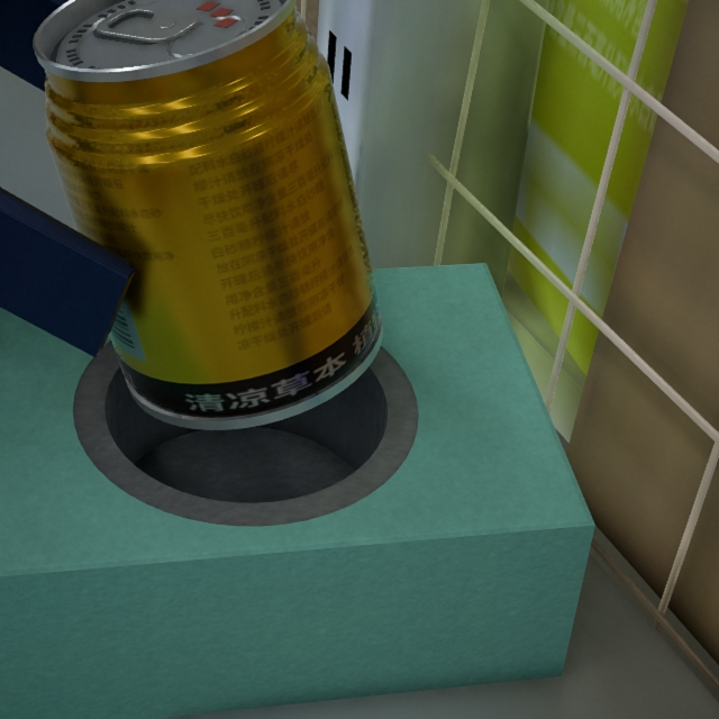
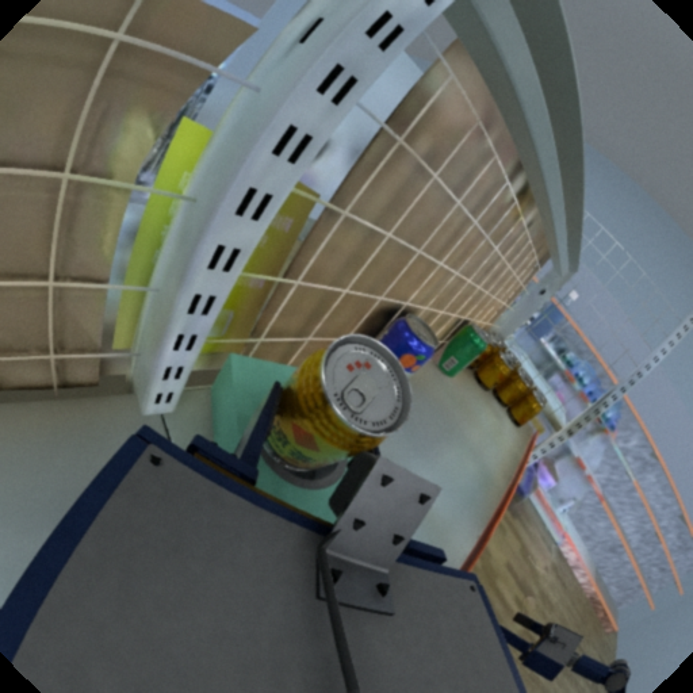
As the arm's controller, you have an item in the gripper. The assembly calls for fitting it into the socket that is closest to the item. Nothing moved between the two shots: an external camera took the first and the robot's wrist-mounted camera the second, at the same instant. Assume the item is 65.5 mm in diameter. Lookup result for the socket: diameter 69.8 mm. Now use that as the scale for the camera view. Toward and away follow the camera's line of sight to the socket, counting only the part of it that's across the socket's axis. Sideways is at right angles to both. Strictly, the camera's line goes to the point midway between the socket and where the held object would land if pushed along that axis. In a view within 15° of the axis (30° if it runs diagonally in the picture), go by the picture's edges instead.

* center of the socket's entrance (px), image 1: (247, 404)
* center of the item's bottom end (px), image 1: (254, 350)
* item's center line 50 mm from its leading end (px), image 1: (207, 174)
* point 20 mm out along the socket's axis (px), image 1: (249, 341)
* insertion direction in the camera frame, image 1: [-0.07, 0.77, 0.63]
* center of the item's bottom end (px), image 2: (299, 428)
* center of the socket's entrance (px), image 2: (303, 438)
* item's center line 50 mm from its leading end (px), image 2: (332, 407)
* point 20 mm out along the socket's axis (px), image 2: (317, 426)
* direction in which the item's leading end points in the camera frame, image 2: [-0.53, 0.47, 0.70]
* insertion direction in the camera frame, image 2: [-0.59, 0.64, 0.50]
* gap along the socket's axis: 10.0 mm
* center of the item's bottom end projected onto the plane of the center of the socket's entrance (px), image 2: (293, 434)
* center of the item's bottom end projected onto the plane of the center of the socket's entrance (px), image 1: (253, 380)

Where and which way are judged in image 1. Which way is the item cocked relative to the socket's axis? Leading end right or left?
right

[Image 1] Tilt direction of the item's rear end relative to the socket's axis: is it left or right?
left

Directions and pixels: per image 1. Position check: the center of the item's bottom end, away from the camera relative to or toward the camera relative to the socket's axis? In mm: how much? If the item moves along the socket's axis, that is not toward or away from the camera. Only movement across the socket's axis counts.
away, 9.2 mm

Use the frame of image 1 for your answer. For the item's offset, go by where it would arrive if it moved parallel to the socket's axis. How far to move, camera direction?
9.2 mm toward the camera.

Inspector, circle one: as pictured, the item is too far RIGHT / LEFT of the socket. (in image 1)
Right

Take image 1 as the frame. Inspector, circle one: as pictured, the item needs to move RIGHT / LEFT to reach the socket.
Left

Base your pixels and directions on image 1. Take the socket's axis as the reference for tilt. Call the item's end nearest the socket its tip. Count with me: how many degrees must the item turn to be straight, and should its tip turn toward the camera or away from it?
5 degrees, away from the camera.

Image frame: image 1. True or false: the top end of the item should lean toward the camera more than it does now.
True
